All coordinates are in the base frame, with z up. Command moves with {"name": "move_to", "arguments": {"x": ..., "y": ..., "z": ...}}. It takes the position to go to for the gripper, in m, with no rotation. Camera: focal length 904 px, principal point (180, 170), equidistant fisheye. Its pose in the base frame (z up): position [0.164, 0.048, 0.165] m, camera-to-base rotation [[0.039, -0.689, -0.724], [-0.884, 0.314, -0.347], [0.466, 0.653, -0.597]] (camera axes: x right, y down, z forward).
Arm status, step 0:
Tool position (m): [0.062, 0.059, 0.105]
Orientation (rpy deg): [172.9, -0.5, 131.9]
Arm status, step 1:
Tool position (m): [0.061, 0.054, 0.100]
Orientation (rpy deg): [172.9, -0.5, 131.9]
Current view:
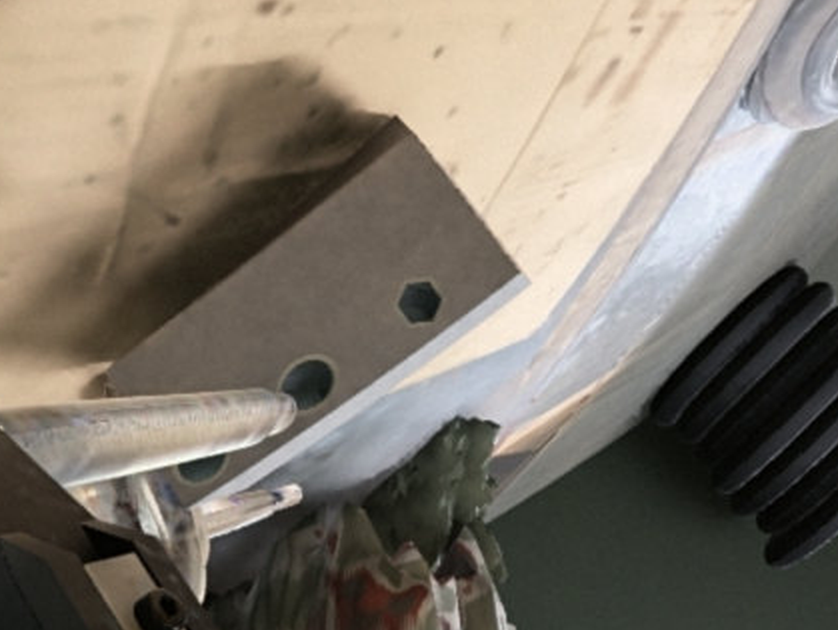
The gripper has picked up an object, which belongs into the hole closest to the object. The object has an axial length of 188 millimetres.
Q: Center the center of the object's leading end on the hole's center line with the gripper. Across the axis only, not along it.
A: {"name": "move_to", "arguments": {"x": 0.063, "y": 0.054, "z": 0.094}}

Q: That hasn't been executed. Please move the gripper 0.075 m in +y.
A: {"name": "move_to", "arguments": {"x": 0.061, "y": 0.129, "z": 0.100}}

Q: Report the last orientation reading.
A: [172.9, -0.5, 131.9]
